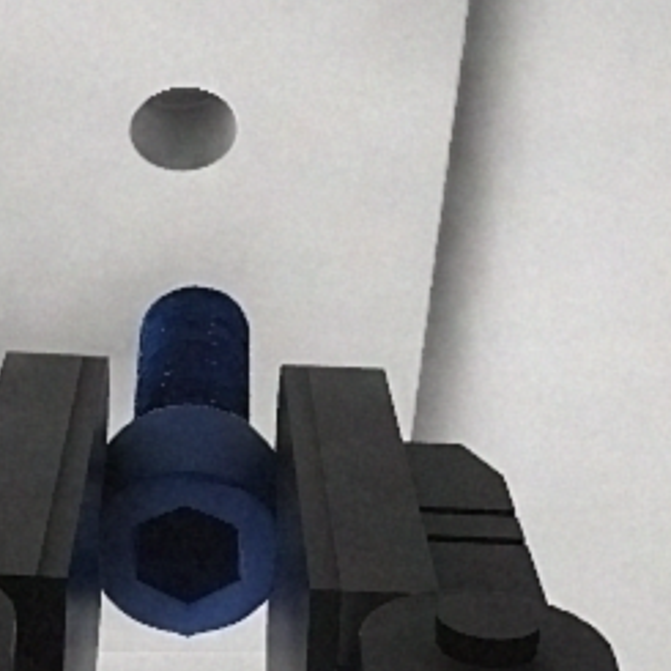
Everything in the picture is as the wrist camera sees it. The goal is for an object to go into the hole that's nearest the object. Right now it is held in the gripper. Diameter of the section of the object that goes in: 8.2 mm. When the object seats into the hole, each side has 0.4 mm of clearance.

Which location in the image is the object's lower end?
[194, 330]
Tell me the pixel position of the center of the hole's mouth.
[183, 130]
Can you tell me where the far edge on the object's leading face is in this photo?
[196, 377]
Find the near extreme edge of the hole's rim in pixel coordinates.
[181, 88]
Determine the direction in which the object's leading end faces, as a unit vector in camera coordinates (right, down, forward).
[0.04, -0.36, 0.93]
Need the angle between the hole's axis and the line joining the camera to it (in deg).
40°
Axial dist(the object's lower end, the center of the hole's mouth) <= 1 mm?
No
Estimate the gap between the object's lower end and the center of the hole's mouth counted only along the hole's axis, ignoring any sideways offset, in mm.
27 mm
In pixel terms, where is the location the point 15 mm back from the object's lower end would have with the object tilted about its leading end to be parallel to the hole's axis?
[202, 480]
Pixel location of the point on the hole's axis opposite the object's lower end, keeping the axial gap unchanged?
[195, 353]
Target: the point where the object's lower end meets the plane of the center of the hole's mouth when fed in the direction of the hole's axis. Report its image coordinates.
[183, 108]
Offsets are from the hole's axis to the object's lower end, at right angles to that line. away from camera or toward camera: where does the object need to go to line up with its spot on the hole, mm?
away from camera, 2 mm
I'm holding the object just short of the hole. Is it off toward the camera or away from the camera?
It's off toward the camera.
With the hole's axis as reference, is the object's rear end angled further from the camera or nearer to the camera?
Nearer
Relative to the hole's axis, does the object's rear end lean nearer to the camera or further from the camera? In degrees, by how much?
Nearer, 14°
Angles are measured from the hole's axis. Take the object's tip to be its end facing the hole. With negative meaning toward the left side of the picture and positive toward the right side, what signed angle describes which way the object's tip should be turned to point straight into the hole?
-3°
